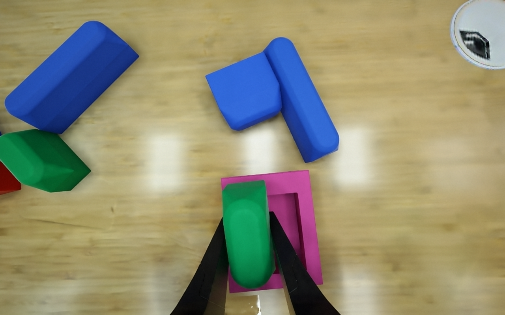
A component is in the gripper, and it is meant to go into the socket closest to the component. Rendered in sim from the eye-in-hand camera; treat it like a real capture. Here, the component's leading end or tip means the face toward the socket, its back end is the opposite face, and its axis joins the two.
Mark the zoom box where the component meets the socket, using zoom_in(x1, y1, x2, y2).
zoom_in(140, 115, 340, 315)
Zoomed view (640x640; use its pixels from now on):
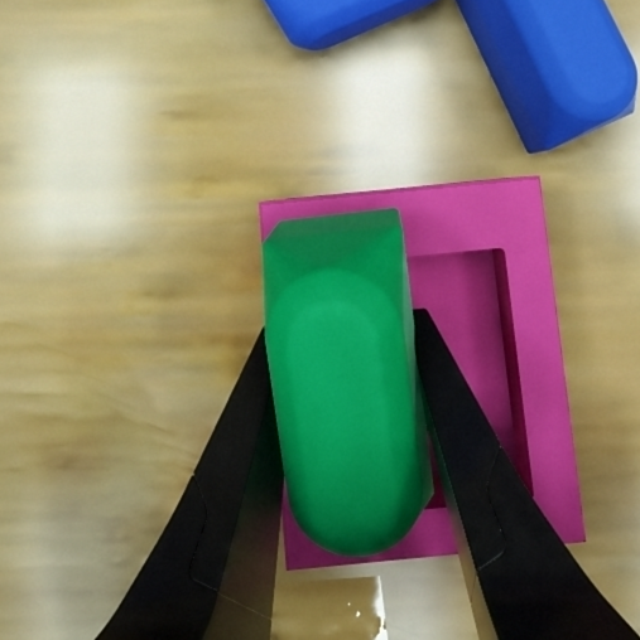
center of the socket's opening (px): (456, 376)
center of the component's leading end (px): (352, 333)
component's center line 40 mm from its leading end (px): (342, 430)
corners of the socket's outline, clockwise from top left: (382, 258), (504, 247), (534, 499), (407, 511)
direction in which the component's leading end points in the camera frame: [0.03, -0.08, 1.00]
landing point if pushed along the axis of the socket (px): (353, 326)
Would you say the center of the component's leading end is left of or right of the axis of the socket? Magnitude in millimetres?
left, 24 mm
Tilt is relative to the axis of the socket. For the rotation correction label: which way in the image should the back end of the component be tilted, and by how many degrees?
Right, 4°
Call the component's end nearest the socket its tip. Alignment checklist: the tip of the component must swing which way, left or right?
left
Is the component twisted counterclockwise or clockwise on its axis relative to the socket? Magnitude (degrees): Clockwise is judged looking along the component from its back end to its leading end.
counterclockwise, 1 degree
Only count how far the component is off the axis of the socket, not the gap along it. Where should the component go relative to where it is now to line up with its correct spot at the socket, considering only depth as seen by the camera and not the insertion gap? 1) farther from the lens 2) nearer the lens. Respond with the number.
1
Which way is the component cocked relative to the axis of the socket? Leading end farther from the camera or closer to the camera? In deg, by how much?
closer, 10 degrees
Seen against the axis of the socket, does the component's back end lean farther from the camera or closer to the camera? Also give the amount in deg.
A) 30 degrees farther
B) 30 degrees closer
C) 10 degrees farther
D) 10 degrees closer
C
